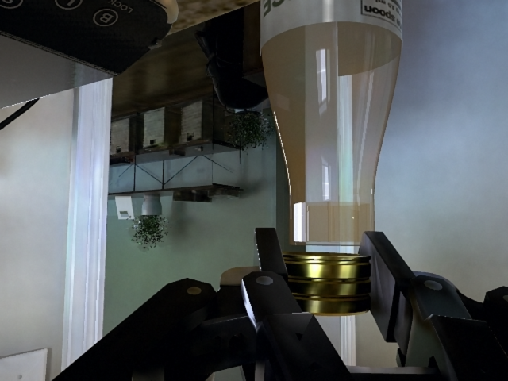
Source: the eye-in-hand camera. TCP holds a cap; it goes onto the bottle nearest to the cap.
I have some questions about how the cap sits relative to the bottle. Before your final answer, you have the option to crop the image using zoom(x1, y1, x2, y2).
zoom(180, 171, 390, 381)
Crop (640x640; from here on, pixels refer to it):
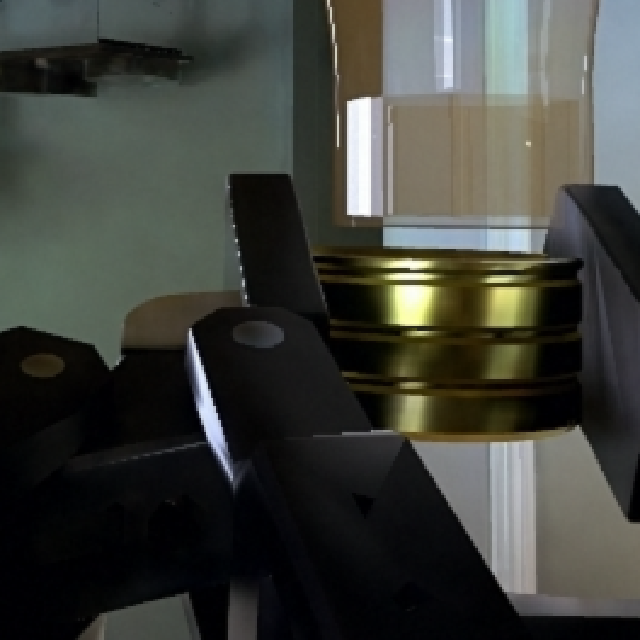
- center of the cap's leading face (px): [428, 252]
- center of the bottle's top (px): [462, 226]
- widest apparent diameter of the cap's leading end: 304 px
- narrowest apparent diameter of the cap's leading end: 12 px
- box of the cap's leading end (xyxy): [278, 246, 582, 260]
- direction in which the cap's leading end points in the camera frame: [0.02, -1.00, 0.10]
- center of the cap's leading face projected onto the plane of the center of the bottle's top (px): [428, 228]
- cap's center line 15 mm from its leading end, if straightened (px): [429, 385]

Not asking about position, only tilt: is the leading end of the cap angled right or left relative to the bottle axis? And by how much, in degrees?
right, 1°

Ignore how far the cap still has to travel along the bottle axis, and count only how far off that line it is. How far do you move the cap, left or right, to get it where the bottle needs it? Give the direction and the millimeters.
3.9 mm right

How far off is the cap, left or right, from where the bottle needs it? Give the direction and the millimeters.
3.9 mm left
